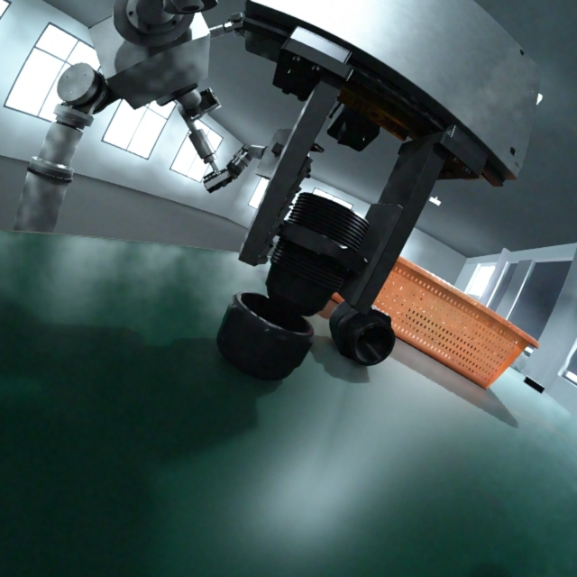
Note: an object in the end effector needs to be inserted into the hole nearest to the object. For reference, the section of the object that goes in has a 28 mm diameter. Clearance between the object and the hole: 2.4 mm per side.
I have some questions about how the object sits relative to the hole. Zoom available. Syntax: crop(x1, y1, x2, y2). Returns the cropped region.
crop(190, 160, 380, 350)
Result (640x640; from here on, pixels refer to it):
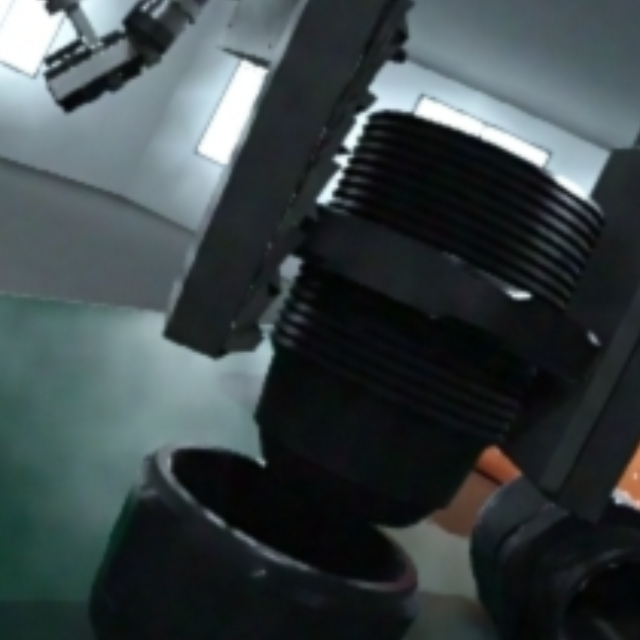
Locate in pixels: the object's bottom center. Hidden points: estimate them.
(336, 492)
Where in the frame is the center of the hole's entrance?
(289, 511)
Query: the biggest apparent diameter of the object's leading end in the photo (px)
176
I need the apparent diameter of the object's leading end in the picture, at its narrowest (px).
34
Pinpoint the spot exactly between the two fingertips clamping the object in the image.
(376, 398)
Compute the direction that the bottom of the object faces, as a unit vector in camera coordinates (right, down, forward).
[-0.41, 0.90, 0.14]
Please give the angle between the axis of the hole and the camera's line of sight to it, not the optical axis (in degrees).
74
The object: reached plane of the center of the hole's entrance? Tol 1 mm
No
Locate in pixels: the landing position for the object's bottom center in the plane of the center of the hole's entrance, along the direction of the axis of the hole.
(318, 527)
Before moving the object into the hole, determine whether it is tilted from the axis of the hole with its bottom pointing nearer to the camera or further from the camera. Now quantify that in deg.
3° nearer
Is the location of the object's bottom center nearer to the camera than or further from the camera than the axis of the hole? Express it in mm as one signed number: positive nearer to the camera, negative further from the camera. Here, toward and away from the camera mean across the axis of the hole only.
0
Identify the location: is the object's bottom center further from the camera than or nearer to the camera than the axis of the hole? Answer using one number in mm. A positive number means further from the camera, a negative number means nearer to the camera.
0
